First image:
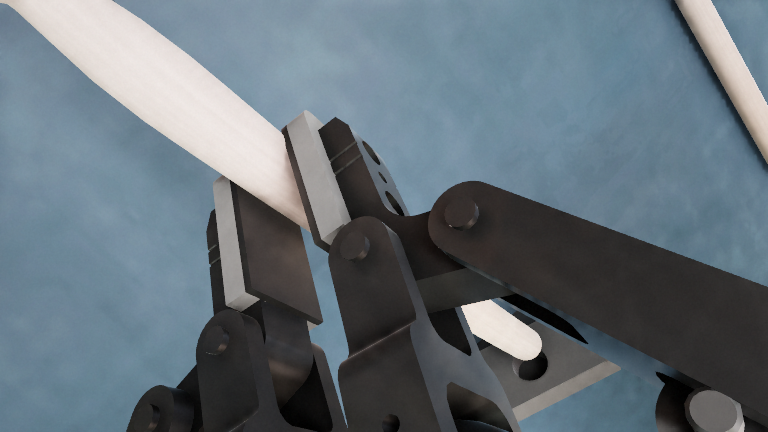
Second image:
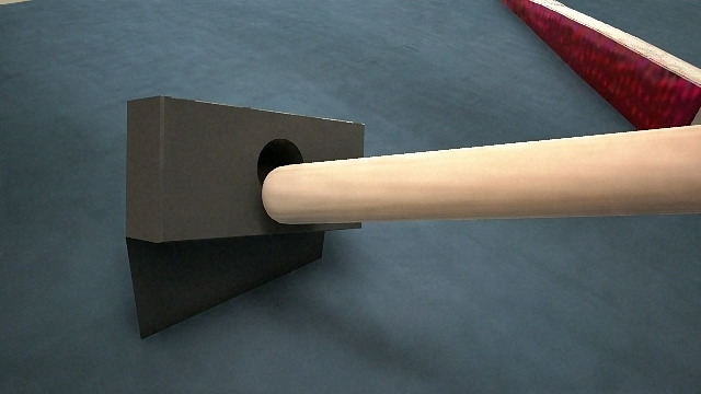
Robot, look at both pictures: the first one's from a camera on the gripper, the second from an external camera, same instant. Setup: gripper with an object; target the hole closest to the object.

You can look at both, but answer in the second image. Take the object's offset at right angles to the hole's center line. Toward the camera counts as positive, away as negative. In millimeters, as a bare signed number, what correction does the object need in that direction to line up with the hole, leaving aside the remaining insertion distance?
-3.1
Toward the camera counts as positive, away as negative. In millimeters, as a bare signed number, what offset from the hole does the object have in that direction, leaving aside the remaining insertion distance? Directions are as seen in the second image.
3.1
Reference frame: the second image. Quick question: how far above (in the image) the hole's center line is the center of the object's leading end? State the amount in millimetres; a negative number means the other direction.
-6.9
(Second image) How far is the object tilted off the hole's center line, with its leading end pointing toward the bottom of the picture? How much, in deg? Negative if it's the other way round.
+5
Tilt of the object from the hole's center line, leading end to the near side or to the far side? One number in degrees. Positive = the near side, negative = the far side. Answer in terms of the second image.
+9
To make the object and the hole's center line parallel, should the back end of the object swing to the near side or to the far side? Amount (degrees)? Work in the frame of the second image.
9 deg to the near side
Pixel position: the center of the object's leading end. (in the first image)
(527, 345)
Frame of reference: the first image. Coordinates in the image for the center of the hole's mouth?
(529, 363)
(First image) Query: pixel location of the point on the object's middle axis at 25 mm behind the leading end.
(507, 331)
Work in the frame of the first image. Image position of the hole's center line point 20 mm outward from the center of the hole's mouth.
(518, 346)
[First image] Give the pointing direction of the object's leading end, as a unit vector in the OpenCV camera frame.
[0.54, 0.42, 0.73]
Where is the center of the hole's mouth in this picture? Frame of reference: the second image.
(281, 168)
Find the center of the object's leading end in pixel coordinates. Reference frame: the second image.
(277, 195)
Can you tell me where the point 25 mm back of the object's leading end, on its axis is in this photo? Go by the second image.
(360, 190)
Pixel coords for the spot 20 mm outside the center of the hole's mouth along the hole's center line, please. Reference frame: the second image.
(336, 169)
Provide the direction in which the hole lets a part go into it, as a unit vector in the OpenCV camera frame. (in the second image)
[-0.74, -0.04, 0.67]
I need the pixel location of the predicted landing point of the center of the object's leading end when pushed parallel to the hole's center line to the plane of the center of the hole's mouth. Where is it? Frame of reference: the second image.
(271, 195)
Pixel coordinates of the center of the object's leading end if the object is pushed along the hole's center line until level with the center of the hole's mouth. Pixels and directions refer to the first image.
(528, 347)
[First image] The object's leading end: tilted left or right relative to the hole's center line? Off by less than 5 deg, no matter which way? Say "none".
Right
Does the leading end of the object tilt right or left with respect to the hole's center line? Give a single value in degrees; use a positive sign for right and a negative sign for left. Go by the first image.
+10
